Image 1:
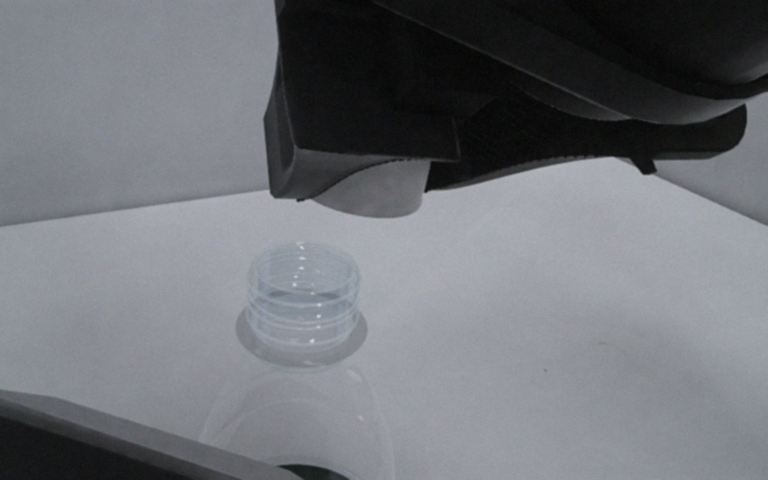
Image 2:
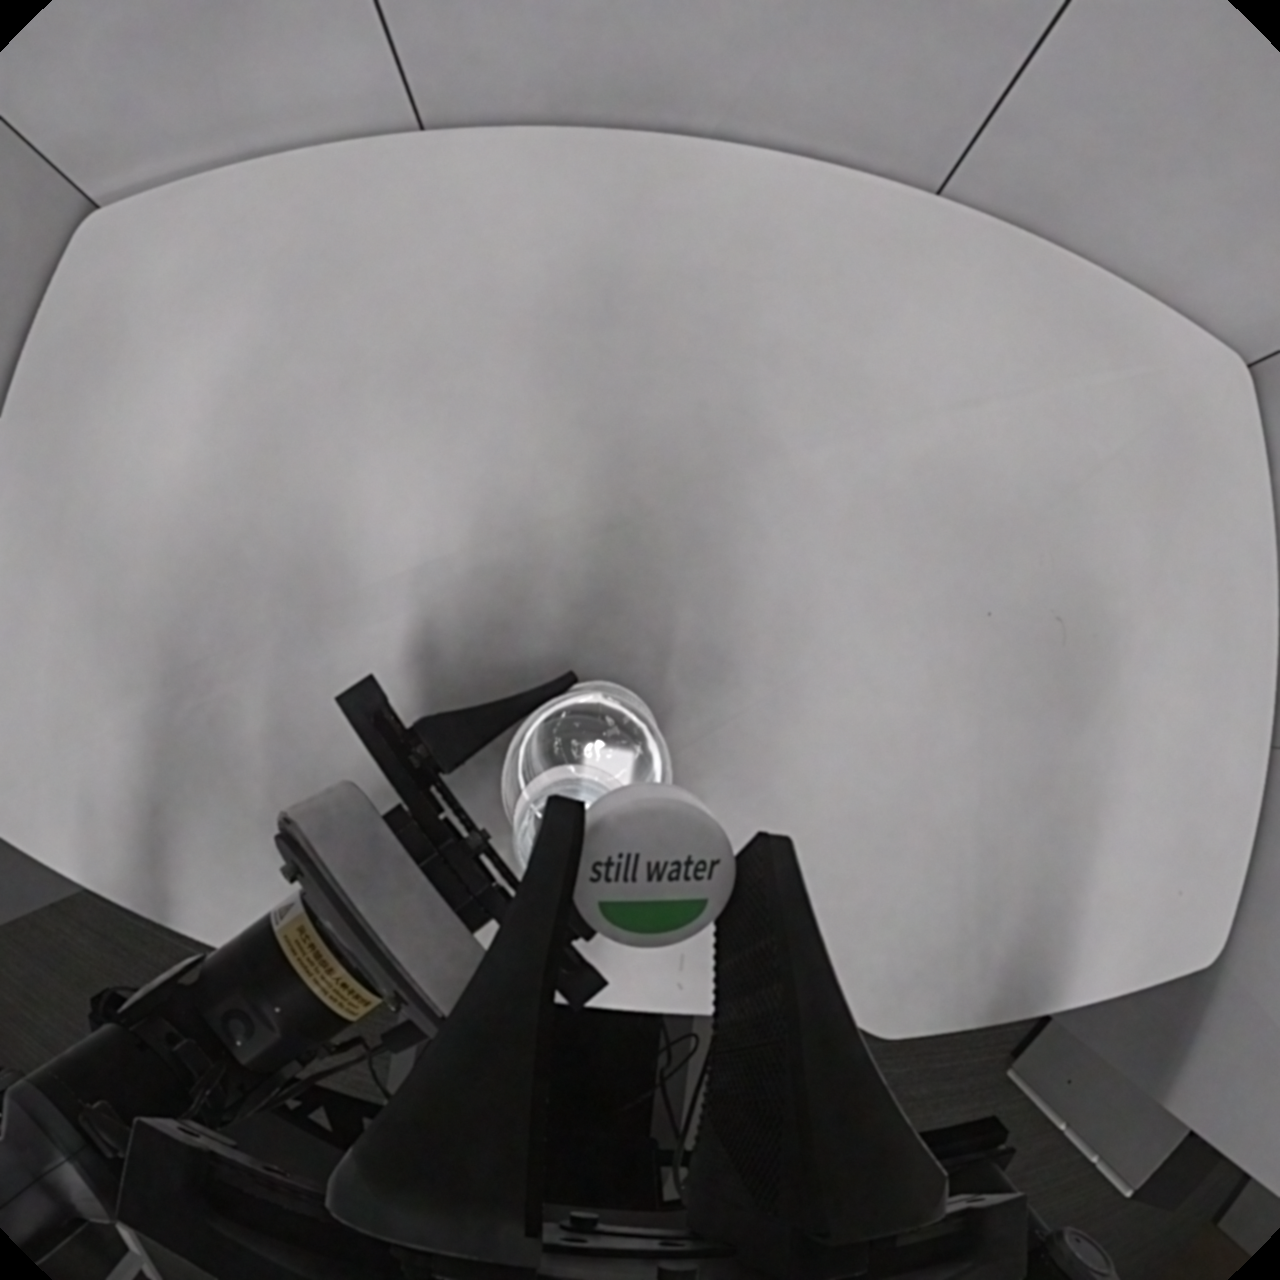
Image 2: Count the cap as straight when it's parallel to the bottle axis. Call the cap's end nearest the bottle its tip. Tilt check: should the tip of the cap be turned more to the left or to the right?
right
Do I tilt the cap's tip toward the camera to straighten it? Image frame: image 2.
No.
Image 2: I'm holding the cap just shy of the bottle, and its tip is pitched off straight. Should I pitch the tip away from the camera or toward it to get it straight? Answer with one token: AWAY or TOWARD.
AWAY
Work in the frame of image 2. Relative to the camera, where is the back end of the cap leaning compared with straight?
Away from the camera
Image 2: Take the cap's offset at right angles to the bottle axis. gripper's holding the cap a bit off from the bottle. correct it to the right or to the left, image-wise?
to the left
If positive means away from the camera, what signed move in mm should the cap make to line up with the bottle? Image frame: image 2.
+5 mm
